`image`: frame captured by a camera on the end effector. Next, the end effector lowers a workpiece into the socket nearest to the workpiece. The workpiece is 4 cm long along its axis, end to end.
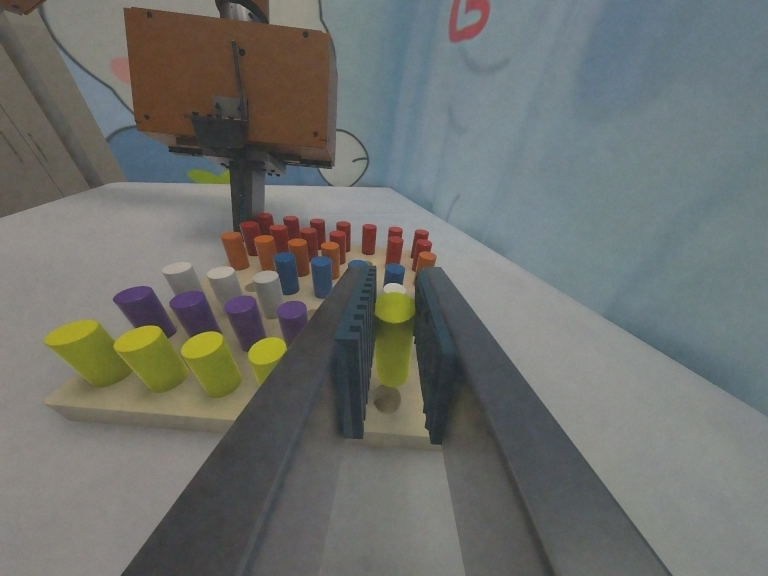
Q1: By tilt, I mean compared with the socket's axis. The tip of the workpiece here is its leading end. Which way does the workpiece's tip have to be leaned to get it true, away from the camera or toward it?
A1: Toward

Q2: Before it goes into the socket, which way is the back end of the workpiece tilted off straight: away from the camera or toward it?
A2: The back end is tilted 6° toward the camera.

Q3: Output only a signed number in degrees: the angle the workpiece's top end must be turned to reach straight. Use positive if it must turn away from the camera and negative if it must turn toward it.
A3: 6

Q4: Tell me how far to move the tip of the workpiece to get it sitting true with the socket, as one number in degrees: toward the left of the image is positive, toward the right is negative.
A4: 5°

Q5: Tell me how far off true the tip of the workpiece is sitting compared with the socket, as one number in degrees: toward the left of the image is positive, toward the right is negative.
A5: -5°

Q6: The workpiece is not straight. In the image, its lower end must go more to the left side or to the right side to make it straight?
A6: left
